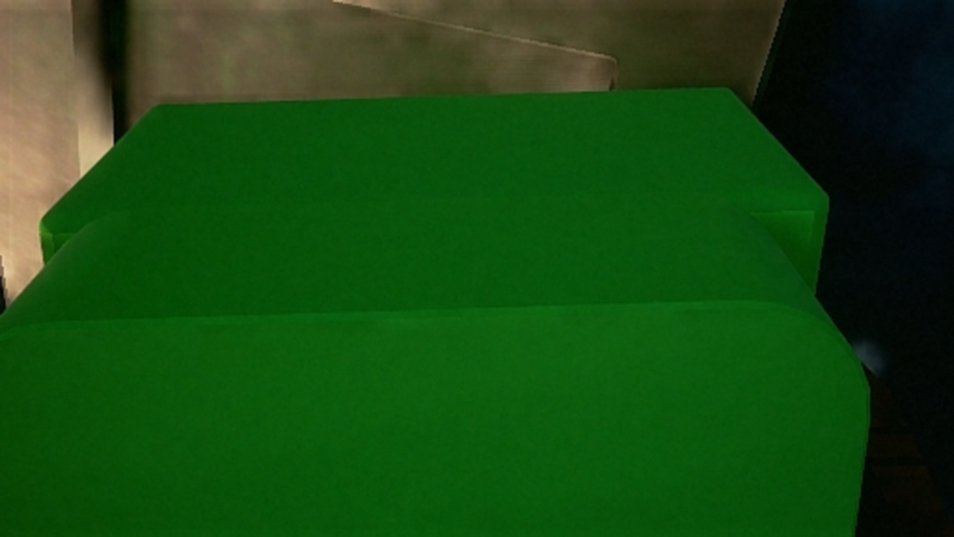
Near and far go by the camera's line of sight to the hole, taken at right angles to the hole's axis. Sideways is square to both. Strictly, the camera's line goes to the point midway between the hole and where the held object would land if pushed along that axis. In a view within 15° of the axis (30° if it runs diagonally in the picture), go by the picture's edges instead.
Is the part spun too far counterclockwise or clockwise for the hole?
Counterclockwise
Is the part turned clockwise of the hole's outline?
No.
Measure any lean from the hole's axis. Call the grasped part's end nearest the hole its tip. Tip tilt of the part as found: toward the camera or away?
As found, the tip is tilted 16.0° away from the camera.
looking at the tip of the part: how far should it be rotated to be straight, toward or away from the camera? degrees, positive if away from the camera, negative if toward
-16.0°
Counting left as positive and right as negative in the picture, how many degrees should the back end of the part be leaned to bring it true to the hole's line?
5.1°
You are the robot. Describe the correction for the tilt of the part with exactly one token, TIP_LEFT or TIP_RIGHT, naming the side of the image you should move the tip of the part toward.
TIP_RIGHT
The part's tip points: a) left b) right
a
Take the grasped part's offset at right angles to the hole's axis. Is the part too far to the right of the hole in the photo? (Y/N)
Y
